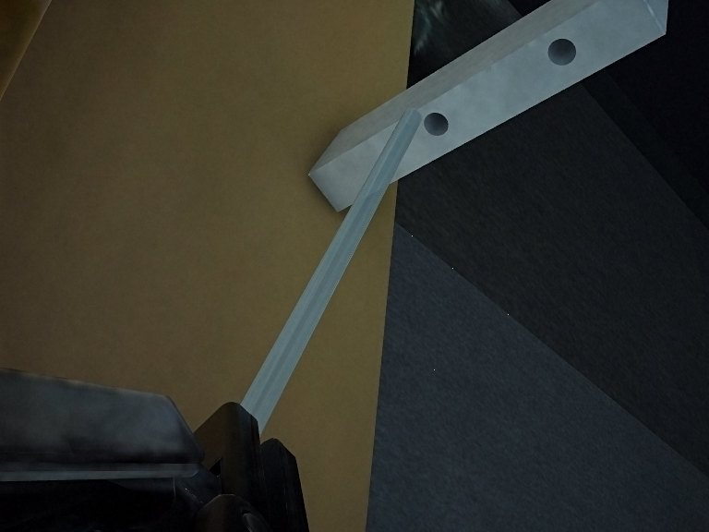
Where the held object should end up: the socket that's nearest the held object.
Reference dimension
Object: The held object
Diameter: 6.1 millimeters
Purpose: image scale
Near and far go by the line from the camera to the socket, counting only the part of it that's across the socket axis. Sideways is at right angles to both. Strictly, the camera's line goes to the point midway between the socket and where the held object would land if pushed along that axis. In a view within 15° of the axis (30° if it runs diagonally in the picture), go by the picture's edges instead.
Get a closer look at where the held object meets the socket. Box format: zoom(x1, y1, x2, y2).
zoom(370, 50, 490, 170)
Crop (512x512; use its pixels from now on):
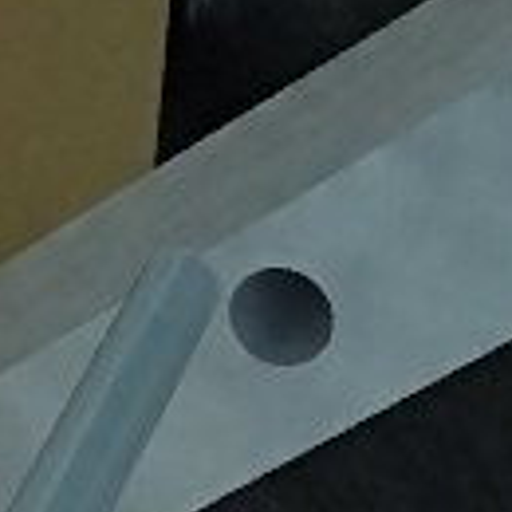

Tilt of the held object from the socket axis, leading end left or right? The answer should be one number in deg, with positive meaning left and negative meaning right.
1.8

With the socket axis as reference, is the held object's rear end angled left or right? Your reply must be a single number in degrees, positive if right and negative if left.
1.8

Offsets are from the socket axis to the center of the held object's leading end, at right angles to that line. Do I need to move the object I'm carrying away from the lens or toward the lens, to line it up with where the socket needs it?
I need to move it away from the lens.
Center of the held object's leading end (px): [180, 286]
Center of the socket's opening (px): [280, 317]
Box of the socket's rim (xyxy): [229, 268, 333, 365]
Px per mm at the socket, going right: 13.2
